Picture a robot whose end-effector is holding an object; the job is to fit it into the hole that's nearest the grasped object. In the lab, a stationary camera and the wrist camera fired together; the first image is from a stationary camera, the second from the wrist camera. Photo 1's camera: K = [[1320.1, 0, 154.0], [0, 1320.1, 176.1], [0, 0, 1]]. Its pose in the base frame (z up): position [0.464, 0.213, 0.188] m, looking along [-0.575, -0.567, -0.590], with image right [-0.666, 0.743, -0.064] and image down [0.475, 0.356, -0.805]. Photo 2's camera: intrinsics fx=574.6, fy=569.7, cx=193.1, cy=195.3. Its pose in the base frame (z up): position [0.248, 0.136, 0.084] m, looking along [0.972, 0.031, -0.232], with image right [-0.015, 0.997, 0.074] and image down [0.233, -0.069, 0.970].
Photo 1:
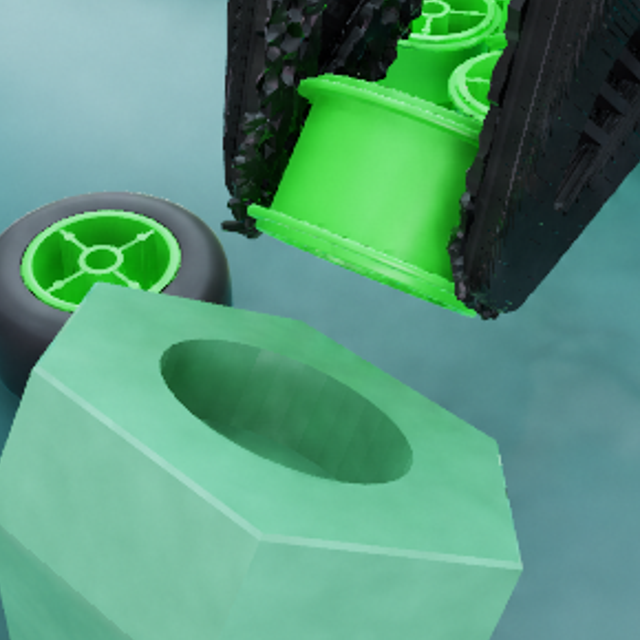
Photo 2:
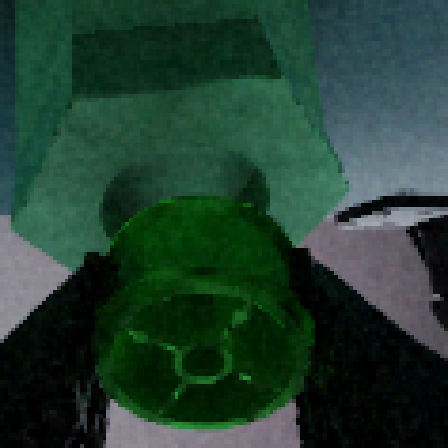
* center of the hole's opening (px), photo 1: (286, 406)
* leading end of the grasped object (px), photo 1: (362, 272)
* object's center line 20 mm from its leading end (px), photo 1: (419, 132)
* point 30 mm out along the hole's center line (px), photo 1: (371, 203)
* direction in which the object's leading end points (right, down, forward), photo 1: [-0.38, 0.92, -0.04]
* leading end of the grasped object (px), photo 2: (201, 271)
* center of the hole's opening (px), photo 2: (185, 210)
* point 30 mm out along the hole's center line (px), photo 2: (208, 335)
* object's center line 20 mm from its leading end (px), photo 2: (202, 355)
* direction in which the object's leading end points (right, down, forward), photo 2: [0.00, -0.51, 0.86]
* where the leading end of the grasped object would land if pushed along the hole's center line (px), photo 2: (186, 193)
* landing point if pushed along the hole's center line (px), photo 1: (307, 402)
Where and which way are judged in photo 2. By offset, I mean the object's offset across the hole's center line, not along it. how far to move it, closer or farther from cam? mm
farther, 5.0 mm
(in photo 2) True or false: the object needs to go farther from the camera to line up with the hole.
True
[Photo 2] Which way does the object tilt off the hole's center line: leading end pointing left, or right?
right
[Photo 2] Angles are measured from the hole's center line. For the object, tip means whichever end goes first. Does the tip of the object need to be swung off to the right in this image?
No.
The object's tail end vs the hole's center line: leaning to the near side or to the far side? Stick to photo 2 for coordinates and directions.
near side
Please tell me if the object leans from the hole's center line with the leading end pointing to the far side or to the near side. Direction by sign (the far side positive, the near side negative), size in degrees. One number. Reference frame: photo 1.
-17
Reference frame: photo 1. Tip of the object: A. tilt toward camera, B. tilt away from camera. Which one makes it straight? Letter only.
B
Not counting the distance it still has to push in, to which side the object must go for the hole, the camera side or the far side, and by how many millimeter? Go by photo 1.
To the camera side, 4.4 mm.
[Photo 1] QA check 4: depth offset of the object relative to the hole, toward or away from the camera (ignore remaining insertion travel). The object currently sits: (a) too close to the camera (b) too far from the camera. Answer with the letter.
b
